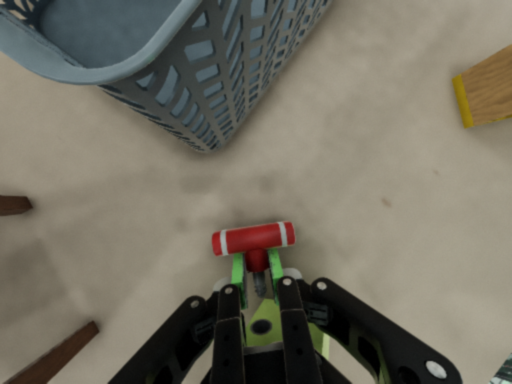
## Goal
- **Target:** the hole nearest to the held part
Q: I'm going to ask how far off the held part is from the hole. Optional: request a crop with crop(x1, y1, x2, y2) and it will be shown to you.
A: crop(230, 230, 340, 340)
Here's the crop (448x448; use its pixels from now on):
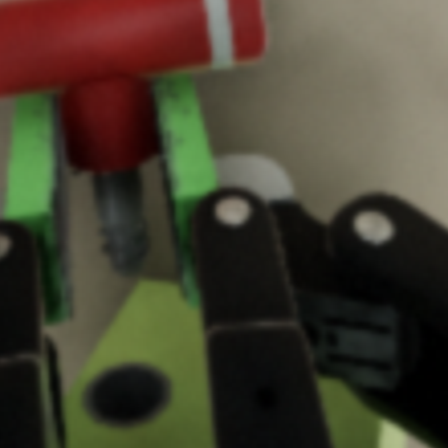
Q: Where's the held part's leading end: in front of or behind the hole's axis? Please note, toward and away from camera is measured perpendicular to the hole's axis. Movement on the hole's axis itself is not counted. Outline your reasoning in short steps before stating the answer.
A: Leading end at (129, 270), hole at (127, 393)
Gap along the axis ≈ 16.7 mm
Pushed straight in, it lands at (139, 355)
Its miss has a component of 35.3 px away from the viewer
Scale that way ≈ 3.63 px/mm
Offset = 35.3 / 3.63 = 9.7 mm
Final answer: behind
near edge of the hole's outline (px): (130, 421)
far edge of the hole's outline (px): (124, 368)
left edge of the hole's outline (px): (90, 398)
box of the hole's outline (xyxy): [90, 367, 163, 421]
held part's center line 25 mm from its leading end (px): (111, 143)
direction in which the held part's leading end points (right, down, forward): [0.13, 0.99, -0.02]
